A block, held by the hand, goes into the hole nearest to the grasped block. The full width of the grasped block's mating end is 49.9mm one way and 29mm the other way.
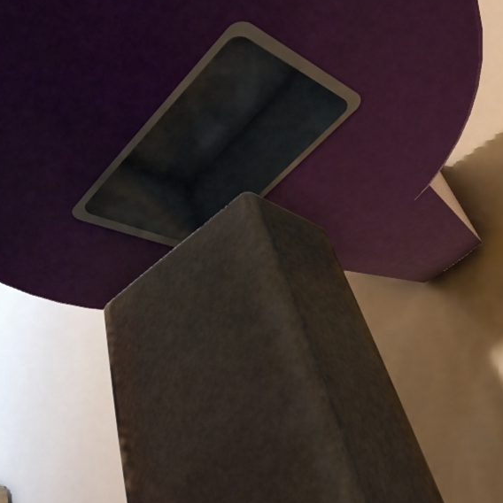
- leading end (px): x=211, y=264
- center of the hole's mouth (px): x=215, y=158
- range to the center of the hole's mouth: 13.4 cm
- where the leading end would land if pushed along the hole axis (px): x=201, y=221
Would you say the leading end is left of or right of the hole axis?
left
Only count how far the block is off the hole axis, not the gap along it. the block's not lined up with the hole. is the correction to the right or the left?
to the right
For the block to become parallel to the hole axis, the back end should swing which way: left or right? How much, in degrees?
left, 1°
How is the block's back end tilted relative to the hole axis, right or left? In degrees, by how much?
right, 1°
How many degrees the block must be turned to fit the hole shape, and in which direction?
5° counterclockwise
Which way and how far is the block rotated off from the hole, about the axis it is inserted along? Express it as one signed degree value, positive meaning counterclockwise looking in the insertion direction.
-5°
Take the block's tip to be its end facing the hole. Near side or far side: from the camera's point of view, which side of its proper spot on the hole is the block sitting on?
Far side
